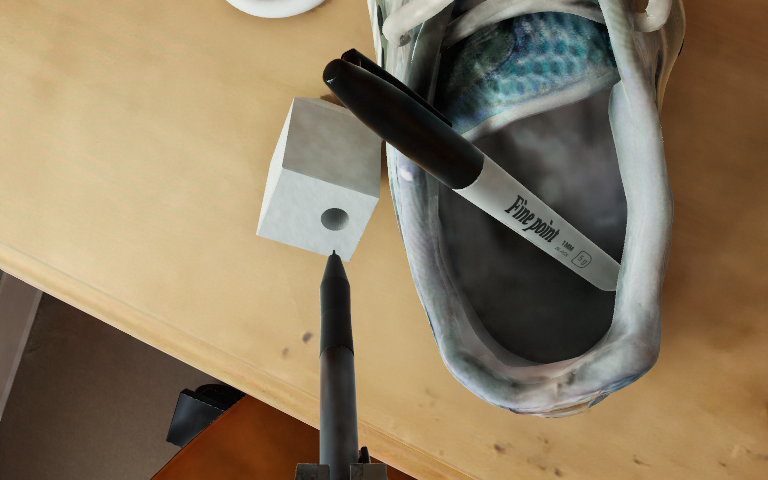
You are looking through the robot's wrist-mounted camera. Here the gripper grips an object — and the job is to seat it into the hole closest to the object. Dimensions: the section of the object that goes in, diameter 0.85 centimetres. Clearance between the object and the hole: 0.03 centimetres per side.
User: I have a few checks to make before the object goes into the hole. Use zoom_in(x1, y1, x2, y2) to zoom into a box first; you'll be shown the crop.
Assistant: zoom_in(260, 180, 420, 340)
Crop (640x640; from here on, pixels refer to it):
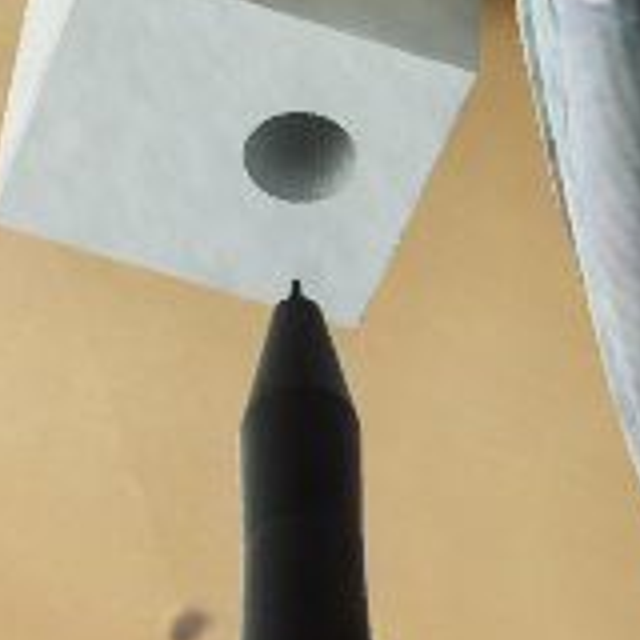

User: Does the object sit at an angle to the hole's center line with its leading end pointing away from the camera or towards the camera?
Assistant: away

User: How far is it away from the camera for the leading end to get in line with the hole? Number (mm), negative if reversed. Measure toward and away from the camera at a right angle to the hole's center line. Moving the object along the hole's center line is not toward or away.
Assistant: -2

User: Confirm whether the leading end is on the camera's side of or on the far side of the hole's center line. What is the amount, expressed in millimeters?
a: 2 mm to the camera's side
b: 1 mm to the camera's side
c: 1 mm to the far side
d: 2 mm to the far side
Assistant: d

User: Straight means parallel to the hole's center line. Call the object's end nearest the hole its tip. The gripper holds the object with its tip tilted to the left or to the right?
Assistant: The tip is tilted to the left.

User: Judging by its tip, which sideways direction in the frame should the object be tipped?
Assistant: Right

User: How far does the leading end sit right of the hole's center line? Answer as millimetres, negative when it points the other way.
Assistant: 0

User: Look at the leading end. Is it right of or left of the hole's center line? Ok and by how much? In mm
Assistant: 0 mm
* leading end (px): (295, 280)
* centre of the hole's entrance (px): (300, 158)
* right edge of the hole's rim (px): (358, 163)
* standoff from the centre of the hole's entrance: 13 mm
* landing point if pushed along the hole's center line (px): (303, 180)
